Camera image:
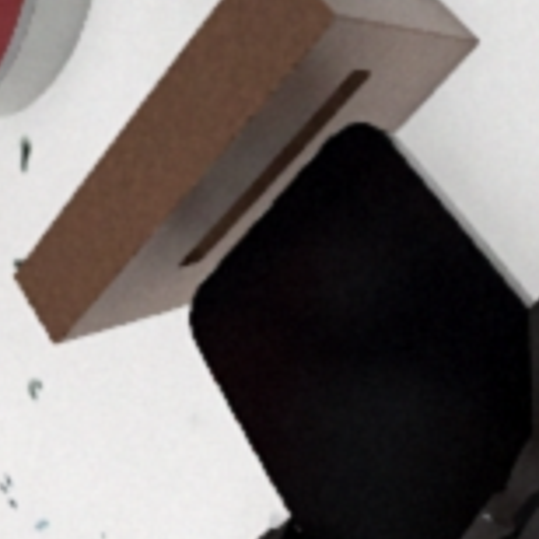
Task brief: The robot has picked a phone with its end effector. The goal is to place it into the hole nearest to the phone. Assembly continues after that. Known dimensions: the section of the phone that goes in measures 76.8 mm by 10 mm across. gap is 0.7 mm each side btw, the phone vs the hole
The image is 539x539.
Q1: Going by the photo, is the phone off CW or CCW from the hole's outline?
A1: It's off 5.0° CW.
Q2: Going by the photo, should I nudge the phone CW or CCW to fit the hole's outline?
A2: Nudge it 5.0° CCW.
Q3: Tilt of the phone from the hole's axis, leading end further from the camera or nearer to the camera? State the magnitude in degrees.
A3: 16.4° further
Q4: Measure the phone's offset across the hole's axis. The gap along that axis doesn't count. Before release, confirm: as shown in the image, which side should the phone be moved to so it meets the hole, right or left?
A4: Right
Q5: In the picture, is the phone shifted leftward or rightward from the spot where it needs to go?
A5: It's shifted leftward.
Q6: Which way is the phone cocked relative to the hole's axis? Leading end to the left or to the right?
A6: Right
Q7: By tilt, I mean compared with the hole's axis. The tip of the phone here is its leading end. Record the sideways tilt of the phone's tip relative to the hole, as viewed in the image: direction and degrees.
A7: Right, 3.7°
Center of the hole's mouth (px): (269, 176)
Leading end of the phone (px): (272, 214)
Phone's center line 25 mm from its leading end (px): (319, 287)
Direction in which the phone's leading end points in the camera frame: [-0.45, -0.61, 0.65]
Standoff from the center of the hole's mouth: 9 mm
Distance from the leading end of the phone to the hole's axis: 6 mm
